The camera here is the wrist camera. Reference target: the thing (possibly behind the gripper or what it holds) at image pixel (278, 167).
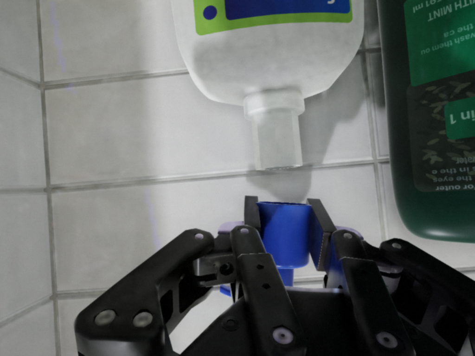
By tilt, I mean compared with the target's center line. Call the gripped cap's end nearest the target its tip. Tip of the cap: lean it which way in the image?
Left

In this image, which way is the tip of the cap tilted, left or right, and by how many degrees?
Right, 7 degrees
